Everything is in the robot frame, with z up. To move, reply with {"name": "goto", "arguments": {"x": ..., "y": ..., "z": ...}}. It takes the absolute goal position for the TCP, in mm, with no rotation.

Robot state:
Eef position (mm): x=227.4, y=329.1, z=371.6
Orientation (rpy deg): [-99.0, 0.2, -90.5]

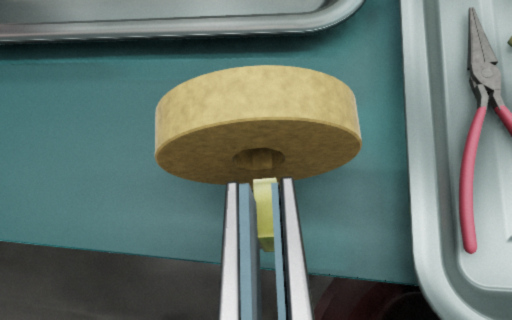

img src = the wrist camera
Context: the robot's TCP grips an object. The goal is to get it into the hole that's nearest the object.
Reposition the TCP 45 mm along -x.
{"name": "goto", "arguments": {"x": 182.4, "y": 329.1, "z": 371.6}}
